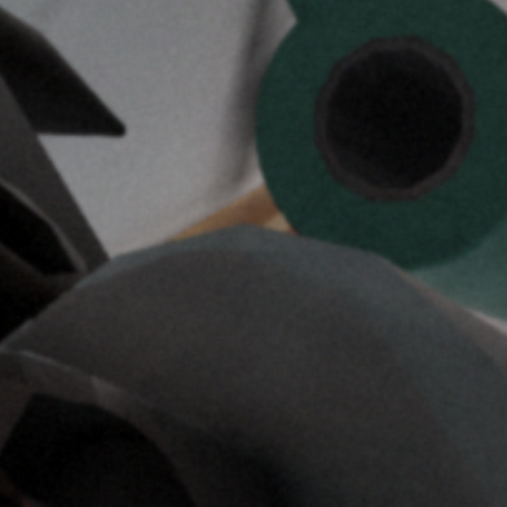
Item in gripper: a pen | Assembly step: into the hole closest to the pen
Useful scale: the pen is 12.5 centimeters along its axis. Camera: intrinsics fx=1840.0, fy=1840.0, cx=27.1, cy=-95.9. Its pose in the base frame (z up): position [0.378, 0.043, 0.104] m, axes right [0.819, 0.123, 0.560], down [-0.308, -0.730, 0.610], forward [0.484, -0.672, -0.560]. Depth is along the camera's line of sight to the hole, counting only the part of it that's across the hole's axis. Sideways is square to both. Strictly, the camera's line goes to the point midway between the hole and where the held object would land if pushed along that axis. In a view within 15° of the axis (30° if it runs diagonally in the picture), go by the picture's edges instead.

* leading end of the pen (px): [120, 130]
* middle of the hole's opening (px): [392, 118]
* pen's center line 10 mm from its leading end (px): [38, 92]
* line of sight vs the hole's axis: 22 degrees
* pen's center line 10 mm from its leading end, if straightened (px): [52, 102]
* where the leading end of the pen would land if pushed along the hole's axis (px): [279, 196]
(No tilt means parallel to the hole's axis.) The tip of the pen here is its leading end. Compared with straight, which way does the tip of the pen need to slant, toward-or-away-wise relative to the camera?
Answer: Away from the camera
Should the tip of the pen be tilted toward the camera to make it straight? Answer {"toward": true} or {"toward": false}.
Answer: {"toward": false}
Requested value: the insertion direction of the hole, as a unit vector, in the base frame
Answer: [0.72, -0.70, 0.00]
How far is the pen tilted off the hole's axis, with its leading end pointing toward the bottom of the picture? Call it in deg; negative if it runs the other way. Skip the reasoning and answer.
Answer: 1
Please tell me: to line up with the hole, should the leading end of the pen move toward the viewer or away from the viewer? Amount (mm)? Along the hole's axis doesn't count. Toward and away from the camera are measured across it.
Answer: toward, 6.2 mm
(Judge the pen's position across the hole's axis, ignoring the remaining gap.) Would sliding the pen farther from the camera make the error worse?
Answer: Yes
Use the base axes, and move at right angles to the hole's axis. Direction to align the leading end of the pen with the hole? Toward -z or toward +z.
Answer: +z
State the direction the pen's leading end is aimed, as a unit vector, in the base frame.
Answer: [0.73, -0.67, 0.14]
